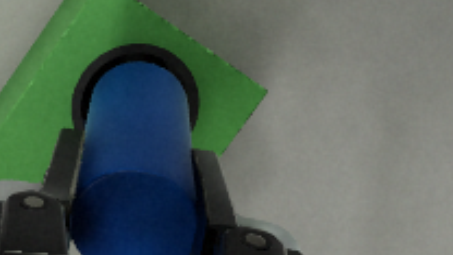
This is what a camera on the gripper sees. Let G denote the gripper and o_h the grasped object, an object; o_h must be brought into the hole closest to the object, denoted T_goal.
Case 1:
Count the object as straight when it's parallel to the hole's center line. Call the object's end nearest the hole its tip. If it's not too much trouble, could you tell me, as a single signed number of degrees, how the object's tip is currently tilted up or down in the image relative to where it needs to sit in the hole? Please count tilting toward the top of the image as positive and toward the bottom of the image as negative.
+9°
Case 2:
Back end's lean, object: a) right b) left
b
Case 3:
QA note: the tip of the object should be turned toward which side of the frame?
Left
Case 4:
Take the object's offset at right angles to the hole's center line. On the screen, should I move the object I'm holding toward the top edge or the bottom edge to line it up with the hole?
bottom
